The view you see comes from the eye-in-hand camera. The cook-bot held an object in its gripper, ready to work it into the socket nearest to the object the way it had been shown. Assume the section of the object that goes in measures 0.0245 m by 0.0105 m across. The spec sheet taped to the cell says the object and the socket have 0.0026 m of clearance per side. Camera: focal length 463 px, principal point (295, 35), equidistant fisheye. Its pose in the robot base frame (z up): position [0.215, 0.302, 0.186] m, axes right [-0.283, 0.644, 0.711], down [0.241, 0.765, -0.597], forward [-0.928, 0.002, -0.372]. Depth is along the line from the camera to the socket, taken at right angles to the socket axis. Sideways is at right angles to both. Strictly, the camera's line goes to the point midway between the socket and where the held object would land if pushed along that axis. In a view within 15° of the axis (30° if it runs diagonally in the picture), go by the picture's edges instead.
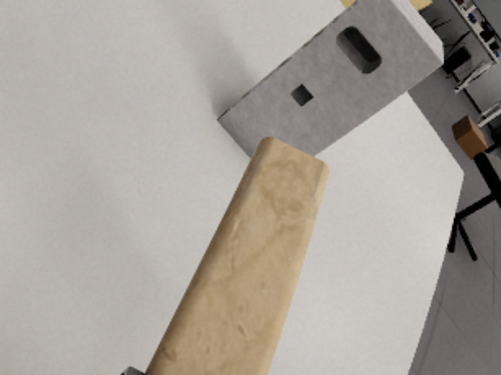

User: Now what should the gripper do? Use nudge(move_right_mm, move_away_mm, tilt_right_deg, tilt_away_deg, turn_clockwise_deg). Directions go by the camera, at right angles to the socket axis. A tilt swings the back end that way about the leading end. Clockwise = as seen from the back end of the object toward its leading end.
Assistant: nudge(0.4, 0.2, -7, -10, 21)
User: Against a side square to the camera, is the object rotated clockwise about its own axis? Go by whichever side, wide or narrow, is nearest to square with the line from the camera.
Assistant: Yes
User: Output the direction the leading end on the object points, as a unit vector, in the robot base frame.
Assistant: [-0.98, -0.18, 0.12]
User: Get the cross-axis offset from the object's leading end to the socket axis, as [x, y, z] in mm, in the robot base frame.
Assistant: [0.0, 0.4, 0.0]
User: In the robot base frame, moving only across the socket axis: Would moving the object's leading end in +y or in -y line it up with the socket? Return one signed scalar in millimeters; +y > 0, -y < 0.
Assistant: 0
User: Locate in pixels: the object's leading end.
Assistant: (293, 158)
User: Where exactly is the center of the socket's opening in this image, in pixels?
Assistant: (358, 50)
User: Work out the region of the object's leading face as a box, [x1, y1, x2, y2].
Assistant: [257, 135, 330, 180]
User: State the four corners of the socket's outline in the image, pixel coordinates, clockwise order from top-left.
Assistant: (332, 39), (352, 22), (385, 61), (364, 77)
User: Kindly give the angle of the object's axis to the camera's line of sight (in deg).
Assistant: 44.2 degrees
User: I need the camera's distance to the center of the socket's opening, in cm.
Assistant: 26.8 cm
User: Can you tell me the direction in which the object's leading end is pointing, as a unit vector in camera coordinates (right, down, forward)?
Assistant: [0.24, -0.44, 0.86]
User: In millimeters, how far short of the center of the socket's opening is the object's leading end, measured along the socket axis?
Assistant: Hard to tell from this far: roughly 123 to 151 mm. A closer look would help.
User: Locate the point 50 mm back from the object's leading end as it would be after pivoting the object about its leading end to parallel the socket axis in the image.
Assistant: (232, 257)
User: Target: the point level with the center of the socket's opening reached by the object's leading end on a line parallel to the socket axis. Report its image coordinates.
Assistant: (358, 49)
